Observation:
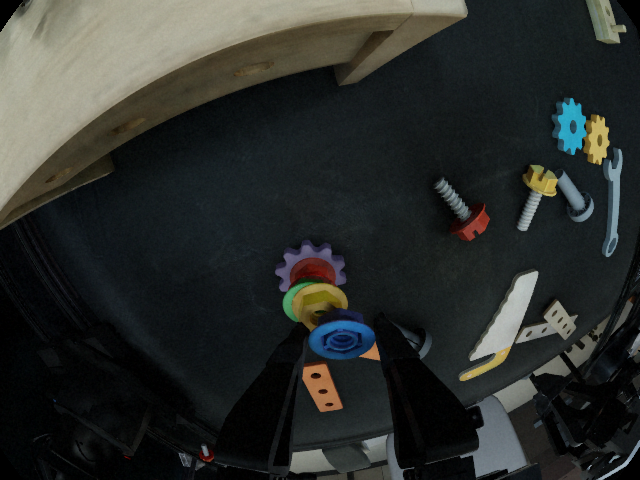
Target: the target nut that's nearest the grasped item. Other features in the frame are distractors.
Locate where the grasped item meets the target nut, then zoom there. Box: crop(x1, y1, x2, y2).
crop(270, 220, 430, 380)
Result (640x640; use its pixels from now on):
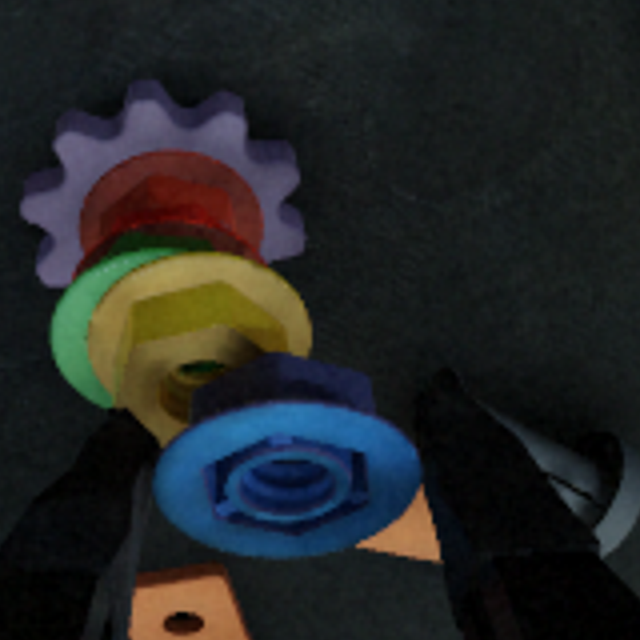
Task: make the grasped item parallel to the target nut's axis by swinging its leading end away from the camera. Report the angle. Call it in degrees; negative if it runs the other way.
+6
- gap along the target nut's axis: 9 mm
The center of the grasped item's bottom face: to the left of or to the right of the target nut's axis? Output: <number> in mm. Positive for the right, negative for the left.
+11
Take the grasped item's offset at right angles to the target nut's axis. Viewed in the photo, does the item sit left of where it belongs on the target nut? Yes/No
No
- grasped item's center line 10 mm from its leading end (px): x=287, y=474
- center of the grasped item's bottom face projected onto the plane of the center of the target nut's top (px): x=277, y=371
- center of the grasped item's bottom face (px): x=284, y=416
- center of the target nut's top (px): x=202, y=394
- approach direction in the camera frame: [-0.04, -0.44, 0.90]
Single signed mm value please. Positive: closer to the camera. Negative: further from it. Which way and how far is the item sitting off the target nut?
3
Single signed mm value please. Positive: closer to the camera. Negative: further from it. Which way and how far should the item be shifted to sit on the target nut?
-3
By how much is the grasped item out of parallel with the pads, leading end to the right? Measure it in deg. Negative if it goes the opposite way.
-1
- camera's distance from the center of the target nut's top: 15.4 cm
